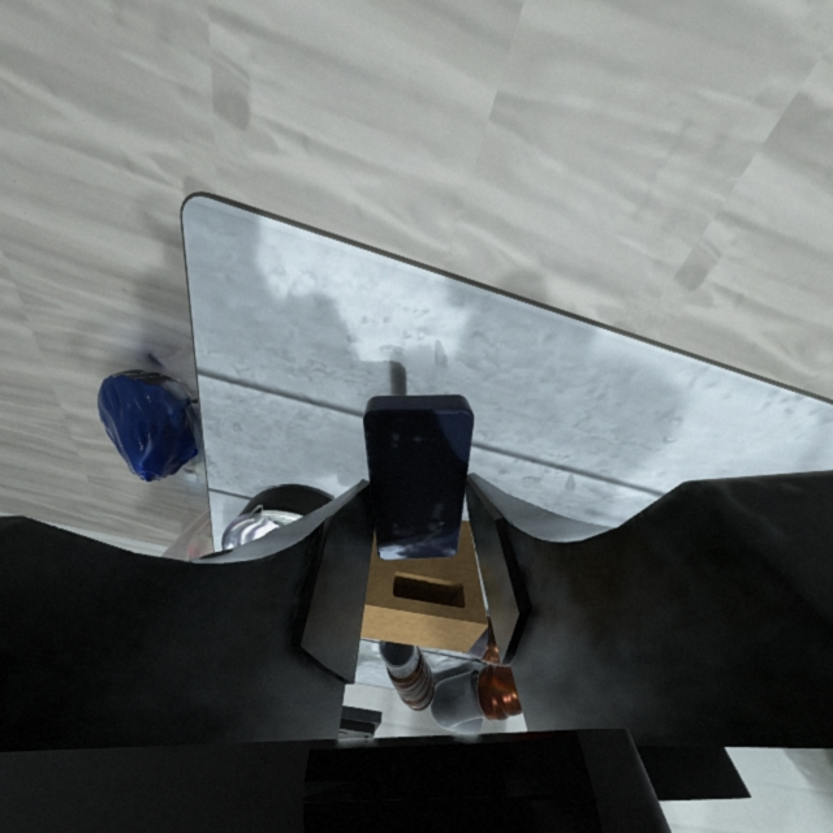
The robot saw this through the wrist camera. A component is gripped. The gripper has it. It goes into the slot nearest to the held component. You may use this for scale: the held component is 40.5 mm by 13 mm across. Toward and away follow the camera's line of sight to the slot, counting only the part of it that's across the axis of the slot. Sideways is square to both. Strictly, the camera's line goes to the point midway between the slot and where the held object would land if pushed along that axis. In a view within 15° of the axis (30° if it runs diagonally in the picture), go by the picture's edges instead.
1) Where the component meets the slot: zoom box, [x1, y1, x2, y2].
[260, 360, 600, 700]
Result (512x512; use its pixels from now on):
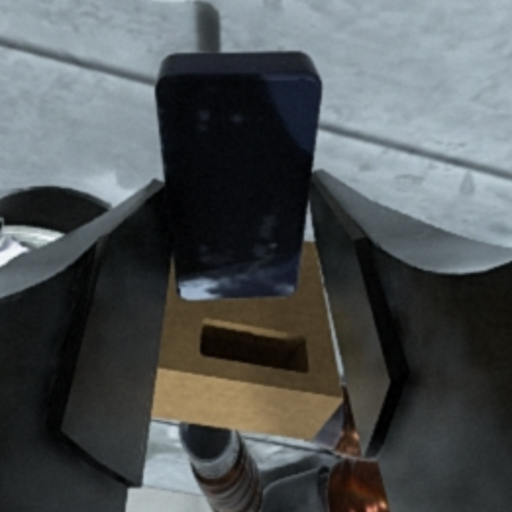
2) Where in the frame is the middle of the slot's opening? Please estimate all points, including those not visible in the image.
(254, 345)
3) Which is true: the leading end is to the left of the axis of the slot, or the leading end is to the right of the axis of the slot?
Left
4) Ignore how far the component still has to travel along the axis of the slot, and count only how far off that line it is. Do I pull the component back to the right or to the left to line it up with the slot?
right
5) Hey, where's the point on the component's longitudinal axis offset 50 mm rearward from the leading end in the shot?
(237, 174)
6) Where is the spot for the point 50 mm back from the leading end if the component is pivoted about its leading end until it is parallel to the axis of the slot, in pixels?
(283, 178)
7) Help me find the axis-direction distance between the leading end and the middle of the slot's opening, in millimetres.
27.0 mm
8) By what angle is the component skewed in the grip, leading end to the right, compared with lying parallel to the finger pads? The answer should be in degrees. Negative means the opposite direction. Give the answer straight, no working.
-5.2
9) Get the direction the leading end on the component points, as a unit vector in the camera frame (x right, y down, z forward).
[0.00, 0.86, 0.51]
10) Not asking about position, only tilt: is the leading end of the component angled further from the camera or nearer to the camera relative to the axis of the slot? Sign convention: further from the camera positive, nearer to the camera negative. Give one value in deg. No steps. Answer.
7.3
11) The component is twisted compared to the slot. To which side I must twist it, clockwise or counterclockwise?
Clockwise
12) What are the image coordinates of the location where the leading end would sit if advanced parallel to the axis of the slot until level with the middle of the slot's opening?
(216, 326)
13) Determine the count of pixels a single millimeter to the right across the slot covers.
2.8
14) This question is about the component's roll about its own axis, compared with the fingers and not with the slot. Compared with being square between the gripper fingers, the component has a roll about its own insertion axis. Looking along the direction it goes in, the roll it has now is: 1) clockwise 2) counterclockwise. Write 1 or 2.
2
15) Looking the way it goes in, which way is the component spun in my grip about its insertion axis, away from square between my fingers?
Counterclockwise
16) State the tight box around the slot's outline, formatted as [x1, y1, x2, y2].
[199, 317, 309, 374]
